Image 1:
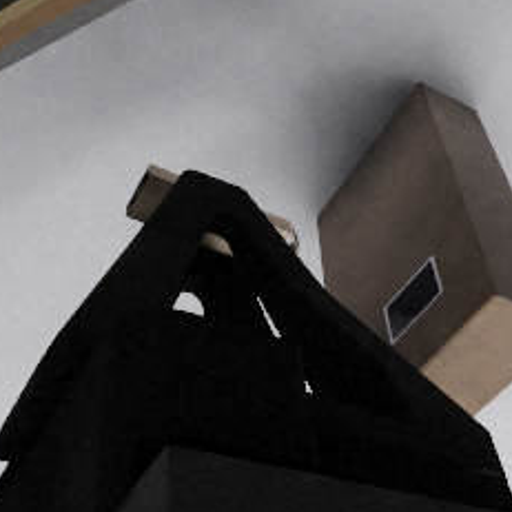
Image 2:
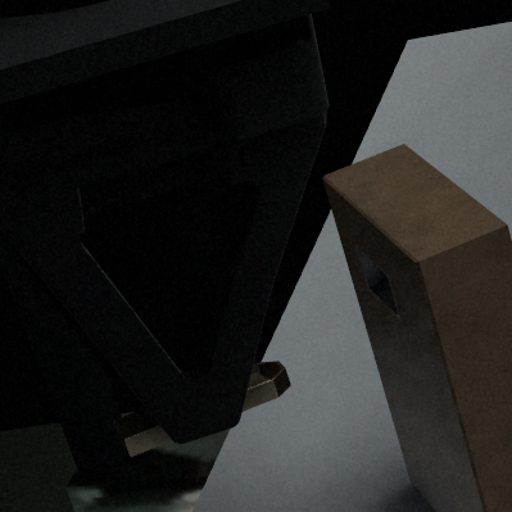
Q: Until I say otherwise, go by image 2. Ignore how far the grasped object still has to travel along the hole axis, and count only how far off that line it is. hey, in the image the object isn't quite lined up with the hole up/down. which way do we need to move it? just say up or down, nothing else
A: up
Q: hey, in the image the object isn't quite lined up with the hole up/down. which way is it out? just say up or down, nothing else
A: down
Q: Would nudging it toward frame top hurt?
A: No
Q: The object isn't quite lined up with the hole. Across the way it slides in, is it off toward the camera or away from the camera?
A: toward
